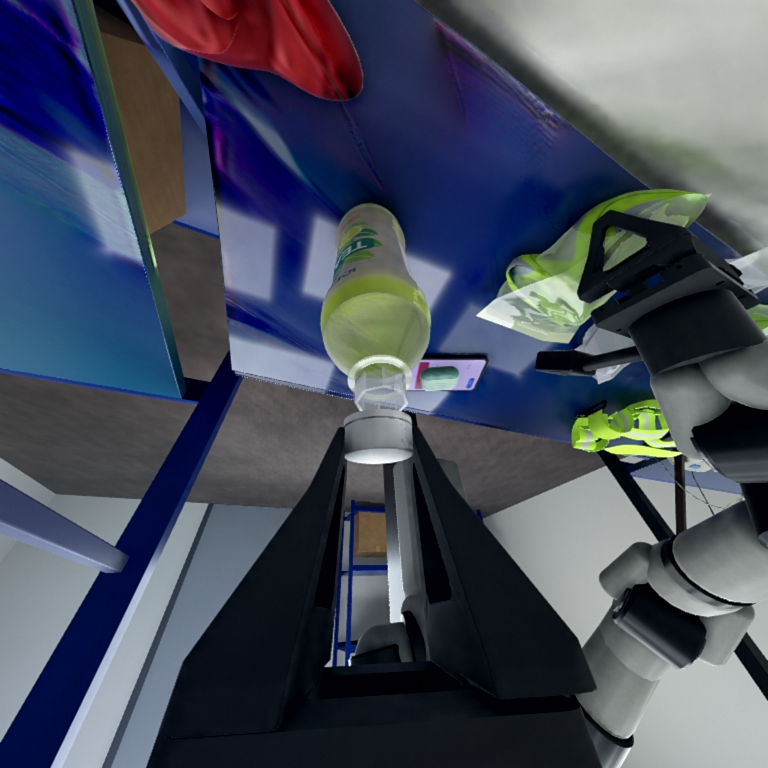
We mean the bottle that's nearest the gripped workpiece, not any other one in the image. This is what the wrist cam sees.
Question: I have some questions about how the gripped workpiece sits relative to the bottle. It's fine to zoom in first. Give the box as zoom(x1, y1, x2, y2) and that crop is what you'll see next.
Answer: zoom(310, 380, 430, 500)
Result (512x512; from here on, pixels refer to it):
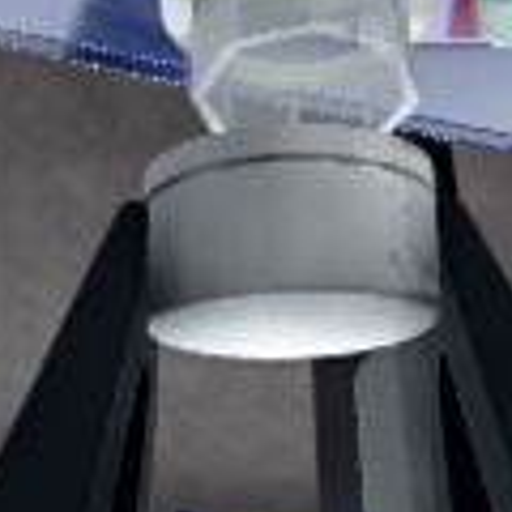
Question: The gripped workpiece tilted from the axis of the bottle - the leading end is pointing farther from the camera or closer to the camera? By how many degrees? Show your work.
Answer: If it were straight, the gripped workpiece would be seen about 56° from end-on
It's seen about 70° from end-on
Its rear end leans 70 - 56 = 14° farther from the camera, so its leading end points closer to the camera
Answer: Closer, 14 degrees
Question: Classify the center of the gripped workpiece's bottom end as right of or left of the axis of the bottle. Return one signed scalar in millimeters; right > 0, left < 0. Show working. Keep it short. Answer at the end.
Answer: Leading end at (289, 179), bottle at (305, 98)
Gap along the axis ≈ 5.6 mm
Pushed straight on, it lands at (287, 137)
Its miss has a component of 19.0 px left
Scale that way ≈ 9.12 px/mm
Offset = 19.0 / 9.12 = 2.1 mm
Answer: -2.1
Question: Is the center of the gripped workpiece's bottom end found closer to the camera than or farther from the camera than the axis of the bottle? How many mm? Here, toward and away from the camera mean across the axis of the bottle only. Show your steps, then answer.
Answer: Leading end at (289, 179), bottle at (305, 98)
Gap along the axis ≈ 5.6 mm
Pushed straight on, it lands at (287, 137)
Its miss has a component of 38.0 px farther from the camera
Scale that way ≈ 5.52 px/mm
Offset = 38.0 / 5.52 = 6.9 mm
Answer: Farther, 6.9 mm
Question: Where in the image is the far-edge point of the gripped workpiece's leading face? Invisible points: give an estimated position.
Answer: (292, 223)
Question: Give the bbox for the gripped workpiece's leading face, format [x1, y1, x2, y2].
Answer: [146, 123, 431, 223]
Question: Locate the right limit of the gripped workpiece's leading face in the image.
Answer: (431, 173)
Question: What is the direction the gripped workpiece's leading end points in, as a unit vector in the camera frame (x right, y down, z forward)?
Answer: [-0.04, -0.88, 0.48]
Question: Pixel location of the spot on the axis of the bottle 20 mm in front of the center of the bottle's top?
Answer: (314, 265)
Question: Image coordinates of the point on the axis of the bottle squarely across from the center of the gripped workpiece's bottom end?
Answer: (307, 141)
